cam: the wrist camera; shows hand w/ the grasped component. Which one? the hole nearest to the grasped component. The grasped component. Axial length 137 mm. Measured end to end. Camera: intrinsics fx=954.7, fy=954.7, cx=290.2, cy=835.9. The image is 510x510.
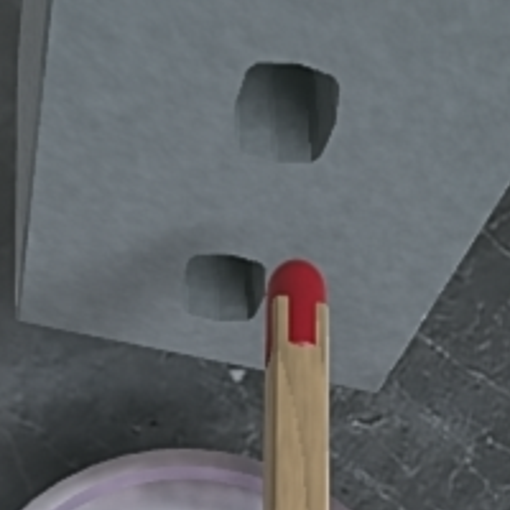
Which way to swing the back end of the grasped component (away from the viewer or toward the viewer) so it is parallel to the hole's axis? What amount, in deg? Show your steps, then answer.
If it were straight, the grasped component would be seen about 46° from end-on
It's seen about 44° from end-on
Its back end leans 46 - 44 = 2° toward the viewer, so its leading end points away from the viewer
So: 2 deg away

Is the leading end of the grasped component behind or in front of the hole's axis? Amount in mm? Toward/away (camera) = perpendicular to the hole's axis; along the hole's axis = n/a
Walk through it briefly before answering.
Leading end at (296, 269), hole at (285, 115)
Gap along the axis ≈ 18.1 mm
Pushed straight in, it lands at (287, 147)
Its miss has a component of 32.8 px away from the viewer
Scale that way ≈ 7.71 px/mm
Offset = 32.8 / 7.71 = 4.3 mm
So: 4.3 mm behind

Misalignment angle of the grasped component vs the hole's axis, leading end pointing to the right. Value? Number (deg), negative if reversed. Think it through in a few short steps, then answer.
Leading end at (296, 269)
20 mm back along its center line: (295, 410)
If it were straight, that would be at (306, 413)
The difference has a component of 10.7 px to the left
At about 8.67 px/mm, that's 10.7 / 8.67 = 1.2 mm
Its back end leans asin(1.2 / 20) = 3° that way, so its leading end points to the right
So: +3

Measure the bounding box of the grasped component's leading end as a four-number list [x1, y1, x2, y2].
[272, 248, 320, 288]

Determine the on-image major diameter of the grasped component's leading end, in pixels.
48

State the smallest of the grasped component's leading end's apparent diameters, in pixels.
40

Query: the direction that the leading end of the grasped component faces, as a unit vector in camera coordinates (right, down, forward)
[0.01, -0.97, 0.26]

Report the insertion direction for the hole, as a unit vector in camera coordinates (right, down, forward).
[-0.06, -0.97, 0.23]
